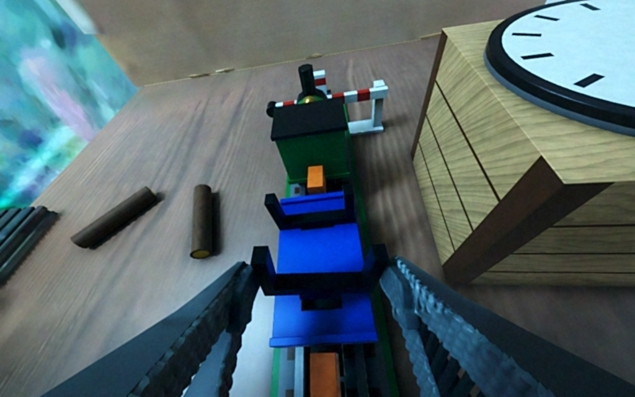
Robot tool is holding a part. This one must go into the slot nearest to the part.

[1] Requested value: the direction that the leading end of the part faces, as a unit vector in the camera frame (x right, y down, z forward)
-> [-0.01, 0.69, 0.73]
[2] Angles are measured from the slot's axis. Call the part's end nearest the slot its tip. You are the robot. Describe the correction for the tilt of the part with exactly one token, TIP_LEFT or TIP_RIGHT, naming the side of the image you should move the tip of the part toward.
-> TIP_RIGHT
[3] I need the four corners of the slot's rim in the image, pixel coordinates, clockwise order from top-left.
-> (302, 291), (338, 288), (340, 306), (302, 309)
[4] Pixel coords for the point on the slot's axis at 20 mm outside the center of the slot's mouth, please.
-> (315, 290)
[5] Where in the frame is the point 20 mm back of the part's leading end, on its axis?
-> (319, 277)
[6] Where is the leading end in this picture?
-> (318, 293)
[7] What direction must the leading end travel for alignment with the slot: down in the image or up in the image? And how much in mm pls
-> 0 mm
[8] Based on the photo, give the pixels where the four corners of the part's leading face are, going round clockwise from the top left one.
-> (300, 286), (335, 285), (337, 299), (300, 300)
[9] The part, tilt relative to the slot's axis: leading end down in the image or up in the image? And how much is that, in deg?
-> down, 6.9°
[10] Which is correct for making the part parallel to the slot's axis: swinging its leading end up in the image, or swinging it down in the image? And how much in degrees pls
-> up, 6.9°
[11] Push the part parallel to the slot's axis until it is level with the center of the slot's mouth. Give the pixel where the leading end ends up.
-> (321, 298)
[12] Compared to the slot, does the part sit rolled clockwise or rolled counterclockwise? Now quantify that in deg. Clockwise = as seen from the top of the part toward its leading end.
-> 0.0°
